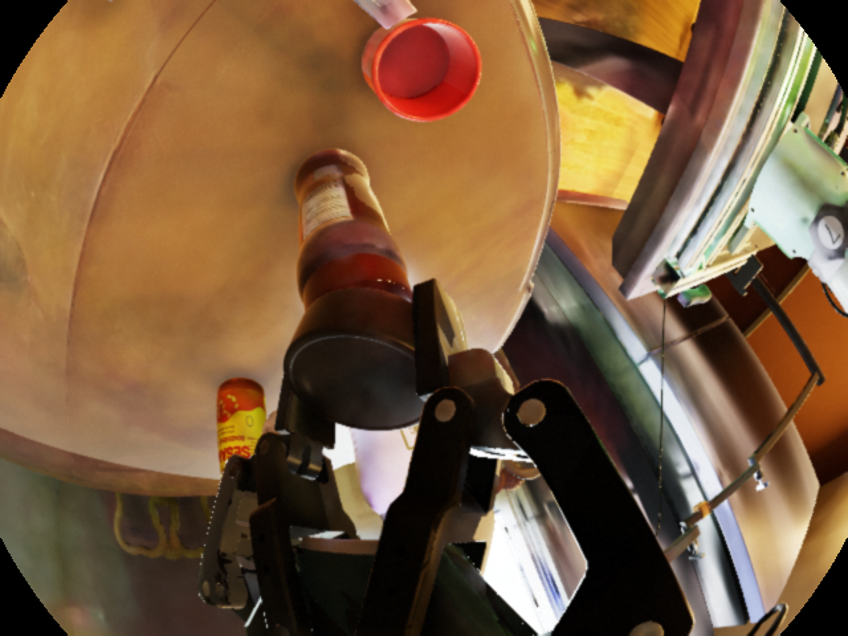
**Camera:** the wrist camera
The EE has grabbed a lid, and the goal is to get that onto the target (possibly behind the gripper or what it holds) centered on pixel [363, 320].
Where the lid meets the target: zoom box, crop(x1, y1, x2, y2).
crop(260, 200, 520, 460)
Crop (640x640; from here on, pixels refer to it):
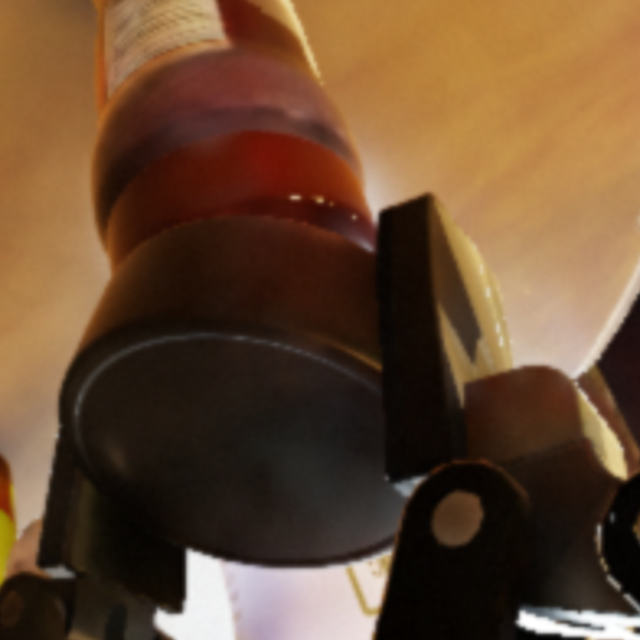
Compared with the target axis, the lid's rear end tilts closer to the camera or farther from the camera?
Closer
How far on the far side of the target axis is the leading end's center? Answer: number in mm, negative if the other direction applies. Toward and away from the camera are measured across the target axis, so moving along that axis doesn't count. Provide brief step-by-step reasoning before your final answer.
Leading end at [273, 361], target at [256, 295]
Gap along the axis ≈ 12.0 mm
Pushed straight on, it lands at [255, 294]
Its miss has a component of 1.9 px closer to the camera
Scale that way ≈ 4.15 px/mm
Offset = 1.9 / 4.15 = 0.5 mm
Final answer: -0.5
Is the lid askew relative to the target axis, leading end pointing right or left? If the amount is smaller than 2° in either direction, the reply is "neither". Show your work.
Leading end at [273, 361]
10 mm back along its center line: [261, 415]
If it were straight, that would be at [291, 422]
The difference has a component of 26.6 px left
At about 7.64 px/mm, that's 26.6 / 7.64 = 3.5 mm
Its rear end leans asin(3.5 / 10) = 20° that way, so its leading end points right
Final answer: Right
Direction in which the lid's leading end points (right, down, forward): [0.05, -0.64, 0.77]
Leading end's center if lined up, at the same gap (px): [274, 362]
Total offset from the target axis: 0.5 mm
